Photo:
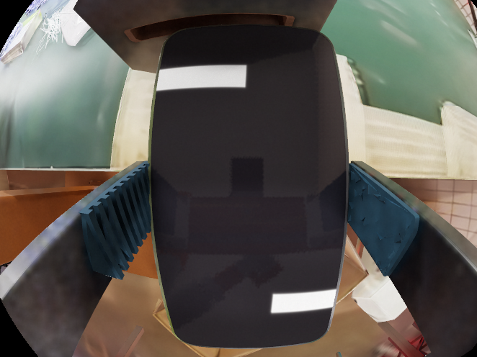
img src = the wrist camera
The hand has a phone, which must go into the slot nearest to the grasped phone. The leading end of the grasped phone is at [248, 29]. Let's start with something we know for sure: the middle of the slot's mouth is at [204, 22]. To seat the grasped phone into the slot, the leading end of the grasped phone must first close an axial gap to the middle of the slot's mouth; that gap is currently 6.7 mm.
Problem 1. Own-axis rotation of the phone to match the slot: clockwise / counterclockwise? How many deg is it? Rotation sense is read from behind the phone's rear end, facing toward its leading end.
1° clockwise
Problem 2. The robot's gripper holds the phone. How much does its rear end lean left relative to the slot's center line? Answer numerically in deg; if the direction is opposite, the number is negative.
0
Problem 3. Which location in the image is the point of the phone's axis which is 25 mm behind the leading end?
[248, 70]
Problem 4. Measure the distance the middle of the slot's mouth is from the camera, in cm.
10.8 cm
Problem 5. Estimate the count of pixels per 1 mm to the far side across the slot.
1.3
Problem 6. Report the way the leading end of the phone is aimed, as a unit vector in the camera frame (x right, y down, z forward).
[-0.01, -1.00, 0.00]
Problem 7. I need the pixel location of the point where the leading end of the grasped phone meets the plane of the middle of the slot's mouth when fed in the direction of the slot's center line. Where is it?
[248, 20]
